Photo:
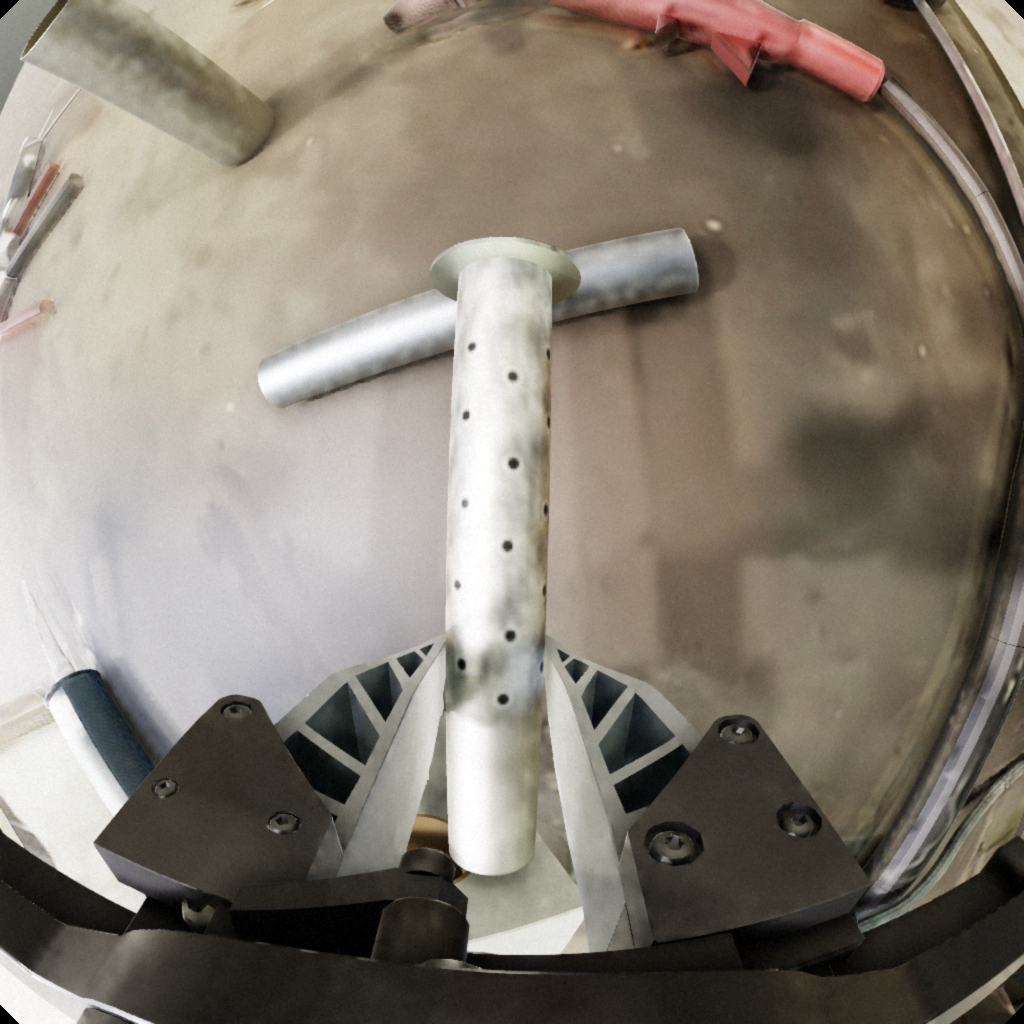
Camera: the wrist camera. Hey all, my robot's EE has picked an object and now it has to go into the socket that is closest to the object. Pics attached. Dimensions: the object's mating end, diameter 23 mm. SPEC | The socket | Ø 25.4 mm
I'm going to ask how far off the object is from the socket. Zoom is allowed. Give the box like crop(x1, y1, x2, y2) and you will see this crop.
crop(260, 590, 690, 1020)
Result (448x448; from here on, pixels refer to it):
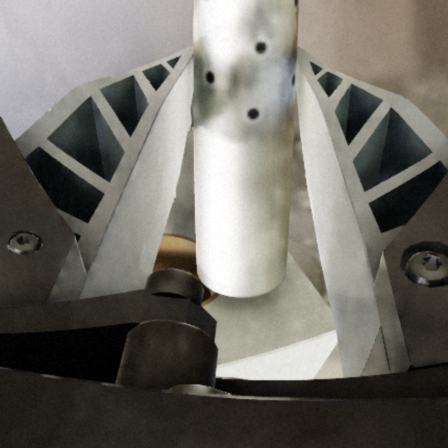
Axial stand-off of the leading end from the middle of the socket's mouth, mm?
5 mm
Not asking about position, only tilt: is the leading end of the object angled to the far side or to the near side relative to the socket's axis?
near side
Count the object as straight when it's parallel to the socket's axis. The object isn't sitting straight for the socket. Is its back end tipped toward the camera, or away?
Away
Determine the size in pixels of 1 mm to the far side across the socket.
2.7
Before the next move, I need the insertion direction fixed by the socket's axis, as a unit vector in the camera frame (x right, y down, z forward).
[-0.23, 0.96, 0.16]
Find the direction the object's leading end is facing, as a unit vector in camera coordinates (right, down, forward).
[-0.03, 1.00, -0.01]
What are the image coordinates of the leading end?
[241, 270]
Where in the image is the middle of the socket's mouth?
[173, 269]
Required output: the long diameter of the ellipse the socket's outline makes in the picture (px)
97 px
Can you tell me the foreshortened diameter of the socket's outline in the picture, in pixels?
68 px
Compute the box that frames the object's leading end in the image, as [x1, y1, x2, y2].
[197, 246, 286, 298]
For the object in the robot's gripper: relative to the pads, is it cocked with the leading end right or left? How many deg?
0°
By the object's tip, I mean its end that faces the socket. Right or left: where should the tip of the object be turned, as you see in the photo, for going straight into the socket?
left
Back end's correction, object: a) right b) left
a
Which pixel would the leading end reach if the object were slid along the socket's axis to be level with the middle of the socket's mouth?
[237, 282]
